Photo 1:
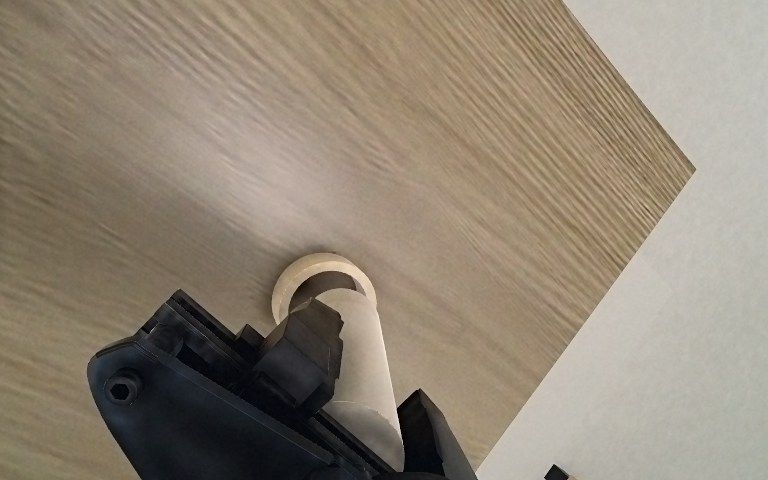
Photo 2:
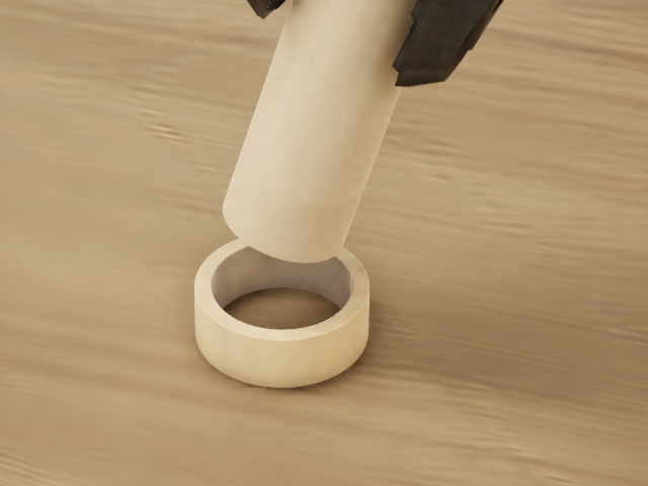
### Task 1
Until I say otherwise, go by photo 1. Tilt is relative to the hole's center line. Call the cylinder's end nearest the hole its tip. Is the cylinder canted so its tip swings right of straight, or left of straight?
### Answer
Right

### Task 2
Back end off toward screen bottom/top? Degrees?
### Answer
Toward screen top, 3°

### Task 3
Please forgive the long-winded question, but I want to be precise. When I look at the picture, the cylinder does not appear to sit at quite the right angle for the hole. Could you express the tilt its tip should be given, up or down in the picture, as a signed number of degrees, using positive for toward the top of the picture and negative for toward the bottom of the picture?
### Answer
+3°

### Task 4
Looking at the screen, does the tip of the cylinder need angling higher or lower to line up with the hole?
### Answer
Higher
